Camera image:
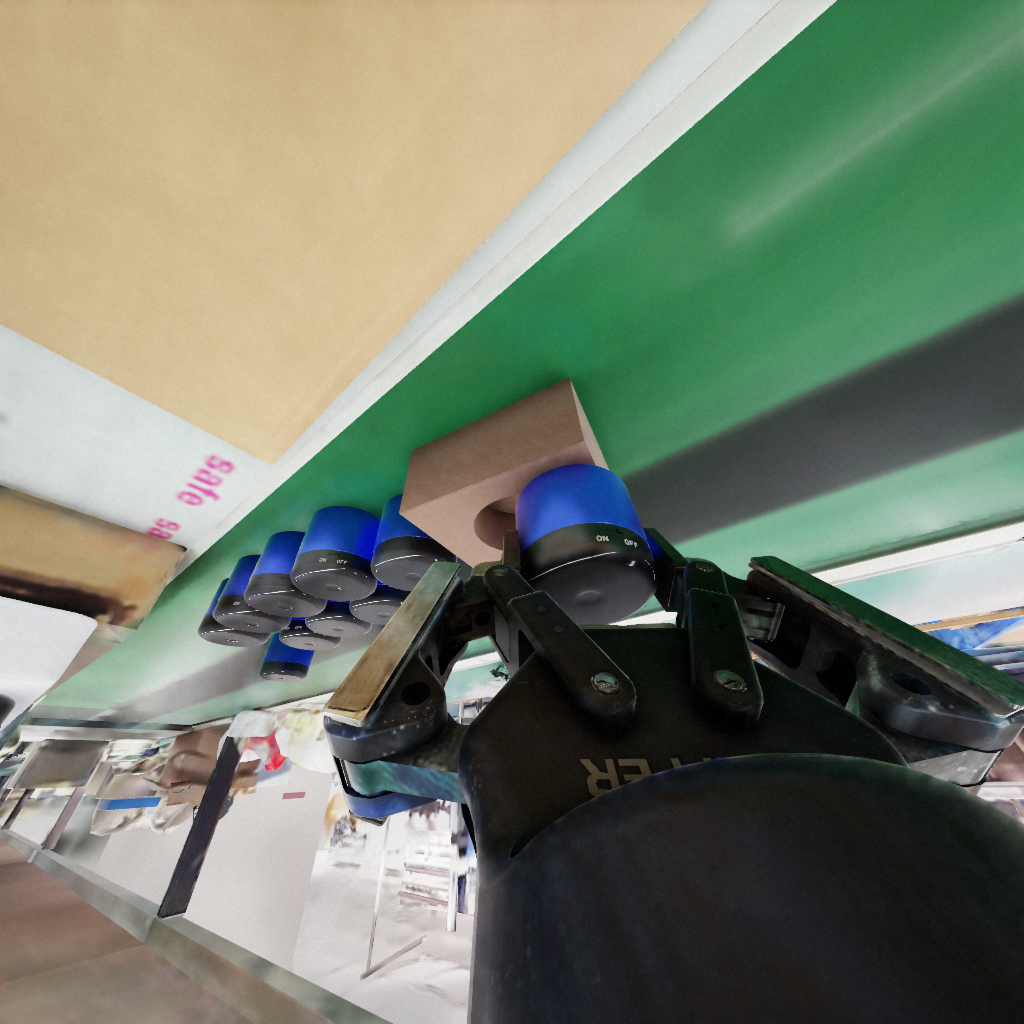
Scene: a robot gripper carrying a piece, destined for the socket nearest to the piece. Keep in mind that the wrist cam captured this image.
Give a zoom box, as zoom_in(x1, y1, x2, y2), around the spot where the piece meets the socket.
zoom_in(370, 320, 700, 650)
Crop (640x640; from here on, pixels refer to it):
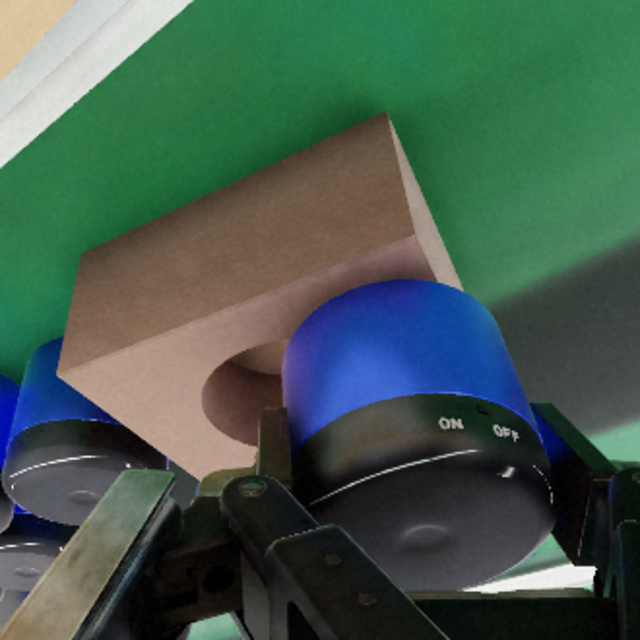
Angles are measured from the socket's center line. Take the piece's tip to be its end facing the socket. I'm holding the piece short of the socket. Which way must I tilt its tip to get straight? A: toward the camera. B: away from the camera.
A
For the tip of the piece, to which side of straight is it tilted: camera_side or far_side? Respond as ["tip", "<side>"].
["tip", "far_side"]
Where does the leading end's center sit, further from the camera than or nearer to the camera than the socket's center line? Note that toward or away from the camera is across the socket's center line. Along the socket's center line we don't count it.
Nearer
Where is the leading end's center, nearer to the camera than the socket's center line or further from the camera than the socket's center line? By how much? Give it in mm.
20.1 mm nearer
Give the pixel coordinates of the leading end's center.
(390, 366)
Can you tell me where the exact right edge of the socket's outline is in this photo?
(399, 390)
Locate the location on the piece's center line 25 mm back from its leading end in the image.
(404, 436)
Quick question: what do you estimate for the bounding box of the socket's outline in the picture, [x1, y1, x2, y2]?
[201, 338, 399, 451]
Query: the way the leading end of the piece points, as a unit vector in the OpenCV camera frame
[-0.01, -0.69, 0.72]
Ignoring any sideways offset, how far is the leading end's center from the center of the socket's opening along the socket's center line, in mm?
5.6 mm
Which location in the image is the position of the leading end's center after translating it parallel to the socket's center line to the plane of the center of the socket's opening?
(388, 350)
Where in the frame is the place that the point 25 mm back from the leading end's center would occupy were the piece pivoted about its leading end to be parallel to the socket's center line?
(404, 446)
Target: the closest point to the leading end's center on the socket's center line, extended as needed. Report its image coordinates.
(301, 416)
